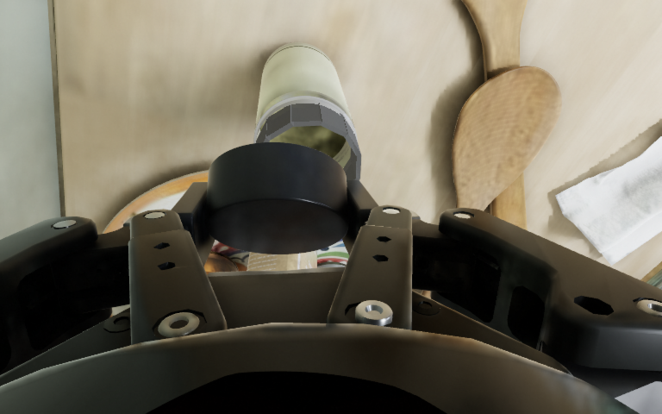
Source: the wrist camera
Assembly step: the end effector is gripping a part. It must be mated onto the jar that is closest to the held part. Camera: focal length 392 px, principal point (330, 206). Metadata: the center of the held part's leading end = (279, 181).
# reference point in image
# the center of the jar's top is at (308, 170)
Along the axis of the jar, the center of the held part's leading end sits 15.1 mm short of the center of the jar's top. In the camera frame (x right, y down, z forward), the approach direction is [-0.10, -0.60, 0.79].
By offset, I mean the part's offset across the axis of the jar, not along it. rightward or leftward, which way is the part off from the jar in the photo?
leftward
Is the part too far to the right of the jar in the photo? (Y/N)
N
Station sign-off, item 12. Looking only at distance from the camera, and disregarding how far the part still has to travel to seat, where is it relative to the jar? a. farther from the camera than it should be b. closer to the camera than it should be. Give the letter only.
b
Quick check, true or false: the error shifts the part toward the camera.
True
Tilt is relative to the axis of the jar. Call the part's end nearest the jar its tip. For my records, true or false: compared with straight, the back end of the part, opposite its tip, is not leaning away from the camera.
False
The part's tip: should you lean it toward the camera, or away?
away
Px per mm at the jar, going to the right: 2.5
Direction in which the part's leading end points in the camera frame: [-0.05, -0.90, 0.43]
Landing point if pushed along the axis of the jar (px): (279, 160)
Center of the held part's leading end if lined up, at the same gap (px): (311, 191)
